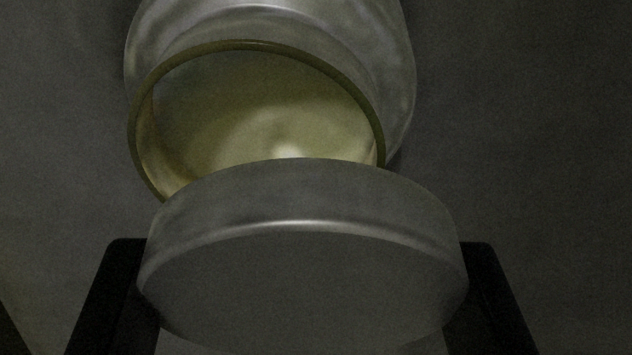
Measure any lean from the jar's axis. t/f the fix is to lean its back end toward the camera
true
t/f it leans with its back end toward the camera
false
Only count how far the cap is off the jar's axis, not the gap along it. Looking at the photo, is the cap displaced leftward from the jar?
No
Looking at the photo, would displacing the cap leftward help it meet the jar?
Yes
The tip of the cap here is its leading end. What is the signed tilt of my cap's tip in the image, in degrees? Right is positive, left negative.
-5°
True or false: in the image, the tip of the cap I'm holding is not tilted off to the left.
False
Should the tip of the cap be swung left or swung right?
It should be swung right.
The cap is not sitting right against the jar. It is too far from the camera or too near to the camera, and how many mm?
Too far from the camera, by 9.0 mm.
